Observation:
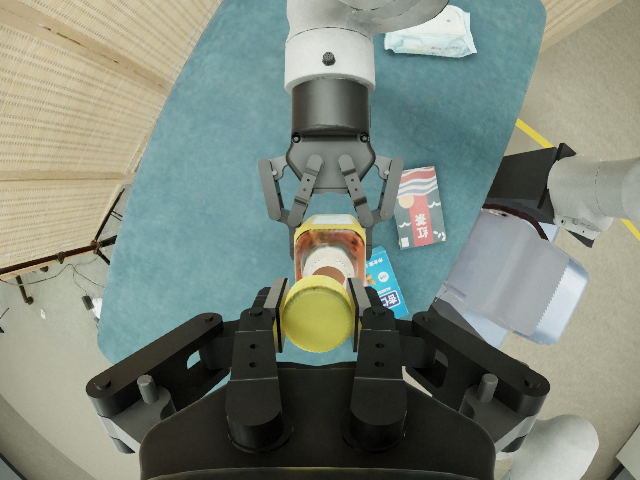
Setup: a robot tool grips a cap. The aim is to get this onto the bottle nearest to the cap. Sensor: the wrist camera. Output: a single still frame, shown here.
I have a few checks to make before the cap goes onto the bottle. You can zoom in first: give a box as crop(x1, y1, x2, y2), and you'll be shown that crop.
crop(270, 240, 400, 370)
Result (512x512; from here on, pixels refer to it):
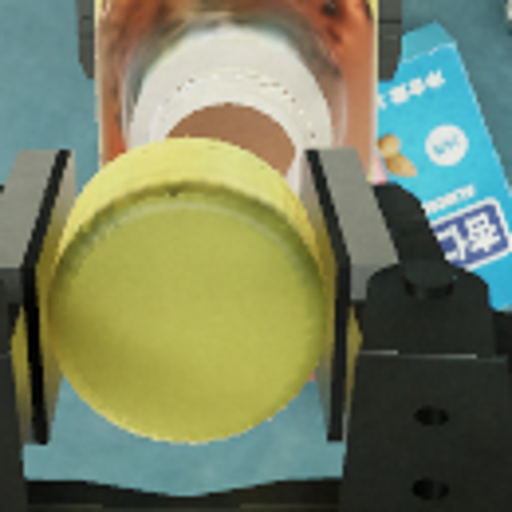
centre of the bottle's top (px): [228, 172]
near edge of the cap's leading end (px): [205, 136]
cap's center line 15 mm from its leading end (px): [187, 302]
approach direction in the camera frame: [0.06, -0.15, 0.99]
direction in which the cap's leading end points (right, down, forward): [0.00, -0.14, 0.99]
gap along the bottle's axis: 35.2 mm
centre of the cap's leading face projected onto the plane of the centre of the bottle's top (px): [202, 175]
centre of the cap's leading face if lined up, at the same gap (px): [219, 253]
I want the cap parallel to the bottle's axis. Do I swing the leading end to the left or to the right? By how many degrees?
3.3 deg right
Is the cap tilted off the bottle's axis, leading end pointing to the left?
yes
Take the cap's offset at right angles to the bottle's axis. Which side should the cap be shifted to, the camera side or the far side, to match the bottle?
The camera side, 0.9 mm.
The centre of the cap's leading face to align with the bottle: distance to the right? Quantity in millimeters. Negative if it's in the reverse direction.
3.7
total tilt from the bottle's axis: 3.4 deg
